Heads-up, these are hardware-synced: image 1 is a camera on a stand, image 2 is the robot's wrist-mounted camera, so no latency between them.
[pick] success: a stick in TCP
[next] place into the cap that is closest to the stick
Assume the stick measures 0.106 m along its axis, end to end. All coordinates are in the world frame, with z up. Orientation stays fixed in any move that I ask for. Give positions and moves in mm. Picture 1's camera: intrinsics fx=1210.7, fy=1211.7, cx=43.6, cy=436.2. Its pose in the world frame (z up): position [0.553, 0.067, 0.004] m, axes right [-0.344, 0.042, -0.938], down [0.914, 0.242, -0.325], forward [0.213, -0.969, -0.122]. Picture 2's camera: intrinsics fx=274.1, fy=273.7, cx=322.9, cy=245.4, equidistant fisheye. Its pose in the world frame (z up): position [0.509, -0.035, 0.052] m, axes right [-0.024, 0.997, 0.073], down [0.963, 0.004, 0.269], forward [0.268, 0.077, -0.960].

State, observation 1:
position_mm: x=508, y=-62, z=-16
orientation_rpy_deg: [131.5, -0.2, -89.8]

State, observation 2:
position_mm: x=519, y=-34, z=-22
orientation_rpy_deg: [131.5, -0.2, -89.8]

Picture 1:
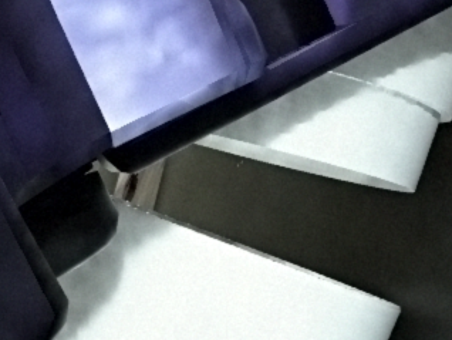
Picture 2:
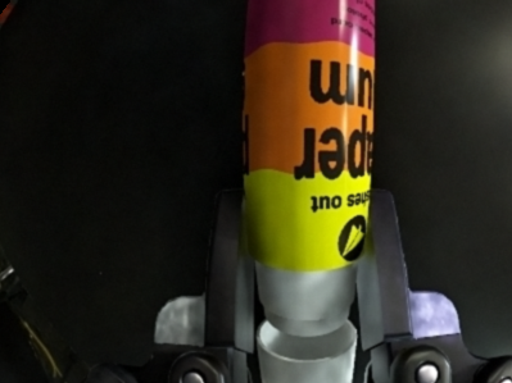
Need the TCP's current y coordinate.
-34

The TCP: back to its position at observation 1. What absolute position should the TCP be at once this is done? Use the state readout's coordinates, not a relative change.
x=508, y=-62, z=-16

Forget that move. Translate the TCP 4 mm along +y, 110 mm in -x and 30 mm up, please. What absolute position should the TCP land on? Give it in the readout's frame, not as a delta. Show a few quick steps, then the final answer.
Now at x=519, y=-34, z=-22
Move by x=-110, y=4, z=30
x: 519 - 110 = 409
y: -34 + 4 = -30
z: -22 + 30 = 8
Final answer: x=409, y=-30, z=8
